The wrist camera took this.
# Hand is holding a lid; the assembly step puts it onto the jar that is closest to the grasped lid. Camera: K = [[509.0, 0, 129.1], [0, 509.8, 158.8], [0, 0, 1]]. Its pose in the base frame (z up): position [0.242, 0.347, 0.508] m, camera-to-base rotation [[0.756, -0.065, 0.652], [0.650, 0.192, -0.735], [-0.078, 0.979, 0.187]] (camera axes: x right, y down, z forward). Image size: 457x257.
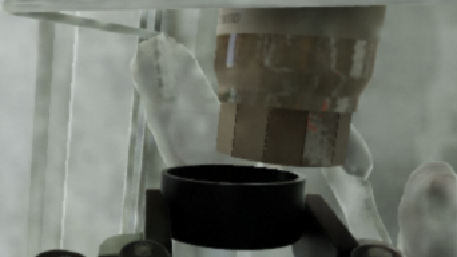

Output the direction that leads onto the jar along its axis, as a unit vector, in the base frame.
[0.00, 0.00, -1.00]
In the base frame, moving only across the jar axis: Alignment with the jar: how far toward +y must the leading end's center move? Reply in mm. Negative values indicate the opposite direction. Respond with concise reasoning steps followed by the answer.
Move to the right ≈ 13.3 mm, along [0.57, 0.82, 0.00]
Move further from the camera ≈ 4.1 mm, along [0.82, -0.57, 0.00]
y: 13.3 × 0.82 + 4.1 × -0.57 = 8.6 mm
Answer: 8.6
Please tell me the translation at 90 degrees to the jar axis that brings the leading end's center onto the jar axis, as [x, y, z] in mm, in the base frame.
[10.9, 8.7, 0.0]
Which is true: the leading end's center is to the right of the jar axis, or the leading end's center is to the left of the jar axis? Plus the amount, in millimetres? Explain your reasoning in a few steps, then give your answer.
Leading end at [231, 173], jar at [277, 155]
Gap along the axis ≈ 6.7 mm
Pushed straight on, it lands at [234, 152]
Its miss has a component of 43.8 px to the left
Scale that way ≈ 3.28 px/mm
Offset = 43.8 / 3.28 = 13.4 mm
Answer: 13.4 mm left
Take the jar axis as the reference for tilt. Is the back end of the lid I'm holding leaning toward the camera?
Yes.
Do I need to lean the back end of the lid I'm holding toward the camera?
No.
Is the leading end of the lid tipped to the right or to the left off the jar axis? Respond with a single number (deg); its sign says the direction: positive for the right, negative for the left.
-5
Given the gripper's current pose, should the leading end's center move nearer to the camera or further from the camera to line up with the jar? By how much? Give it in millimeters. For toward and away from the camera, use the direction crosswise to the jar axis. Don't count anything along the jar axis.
Can't tell exactly from this view: somewhere between 1.0 mm nearer and 11.0 mm further. A closer look or another angle would help.
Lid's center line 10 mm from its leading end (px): [230, 204]
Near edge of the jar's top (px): [279, 166]
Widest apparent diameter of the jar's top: 128 px
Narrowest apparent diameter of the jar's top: 19 px
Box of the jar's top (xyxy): [216, 144, 343, 168]
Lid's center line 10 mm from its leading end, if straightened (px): [227, 203]
